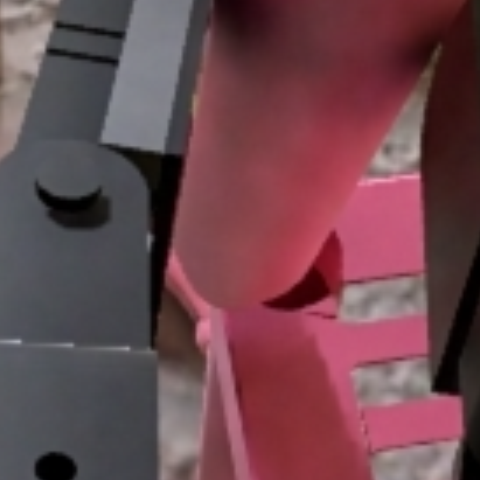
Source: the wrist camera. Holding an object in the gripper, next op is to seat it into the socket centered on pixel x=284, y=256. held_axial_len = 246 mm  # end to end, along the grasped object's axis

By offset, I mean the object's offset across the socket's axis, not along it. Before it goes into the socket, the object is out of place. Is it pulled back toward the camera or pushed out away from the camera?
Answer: Pulled back
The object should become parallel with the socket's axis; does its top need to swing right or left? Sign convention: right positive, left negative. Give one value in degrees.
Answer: -3
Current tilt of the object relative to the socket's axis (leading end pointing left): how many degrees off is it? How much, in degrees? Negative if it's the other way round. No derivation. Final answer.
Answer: 3
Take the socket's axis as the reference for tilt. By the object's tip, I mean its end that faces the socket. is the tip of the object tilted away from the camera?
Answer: yes
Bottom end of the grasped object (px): [233, 261]
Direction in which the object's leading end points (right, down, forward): [-0.05, 0.28, 0.96]
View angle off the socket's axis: 24°
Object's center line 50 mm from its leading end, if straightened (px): [247, 130]
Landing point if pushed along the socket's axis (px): [232, 270]
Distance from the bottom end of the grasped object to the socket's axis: 10.1 mm
